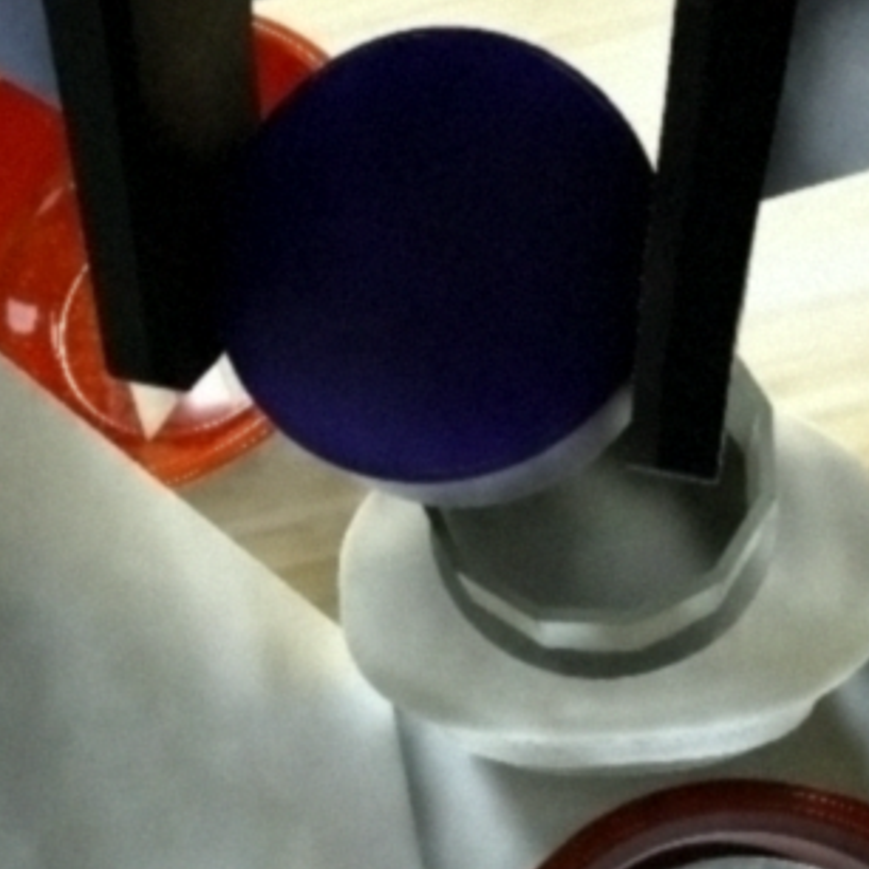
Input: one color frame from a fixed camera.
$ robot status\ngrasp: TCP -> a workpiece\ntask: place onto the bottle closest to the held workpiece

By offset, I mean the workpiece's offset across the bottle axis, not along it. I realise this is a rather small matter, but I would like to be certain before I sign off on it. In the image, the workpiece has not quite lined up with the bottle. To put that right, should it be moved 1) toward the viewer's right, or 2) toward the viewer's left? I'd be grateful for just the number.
1

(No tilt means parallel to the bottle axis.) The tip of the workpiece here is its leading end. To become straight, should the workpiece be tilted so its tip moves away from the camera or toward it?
It should be tilted so its tip moves toward the camera.

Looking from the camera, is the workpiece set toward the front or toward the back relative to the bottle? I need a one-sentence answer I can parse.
It is set toward the back.

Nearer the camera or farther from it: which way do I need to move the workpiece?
Nearer the camera.

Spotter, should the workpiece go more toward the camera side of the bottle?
Yes

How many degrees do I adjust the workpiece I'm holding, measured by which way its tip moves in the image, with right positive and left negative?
-5°
